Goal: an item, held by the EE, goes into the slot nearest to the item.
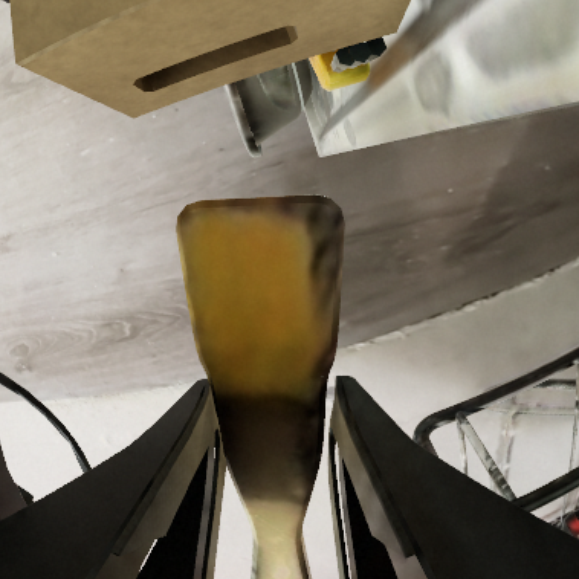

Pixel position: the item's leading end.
(257, 196)

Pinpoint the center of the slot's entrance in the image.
(215, 59)

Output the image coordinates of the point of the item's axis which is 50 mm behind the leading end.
(272, 414)

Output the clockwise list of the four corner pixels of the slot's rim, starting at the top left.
(129, 82), (296, 22), (298, 41), (147, 93)

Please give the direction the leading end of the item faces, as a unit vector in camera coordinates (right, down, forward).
[-0.06, -1.00, -0.01]

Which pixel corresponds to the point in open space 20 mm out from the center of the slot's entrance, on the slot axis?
(241, 144)

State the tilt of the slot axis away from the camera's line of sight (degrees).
68 degrees

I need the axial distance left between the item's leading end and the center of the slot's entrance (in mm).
31.6 mm

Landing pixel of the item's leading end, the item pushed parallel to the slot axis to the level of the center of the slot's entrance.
(215, 59)

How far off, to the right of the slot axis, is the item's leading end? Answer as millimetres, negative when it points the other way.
0.0

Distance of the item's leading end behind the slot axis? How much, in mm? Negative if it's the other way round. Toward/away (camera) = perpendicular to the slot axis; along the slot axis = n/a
-0.1

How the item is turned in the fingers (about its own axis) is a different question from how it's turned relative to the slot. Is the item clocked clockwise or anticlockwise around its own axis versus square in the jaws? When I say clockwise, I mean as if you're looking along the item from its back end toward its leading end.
anticlockwise

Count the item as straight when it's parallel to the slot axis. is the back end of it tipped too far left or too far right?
left

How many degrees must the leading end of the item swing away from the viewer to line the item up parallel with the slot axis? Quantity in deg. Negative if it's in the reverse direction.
4
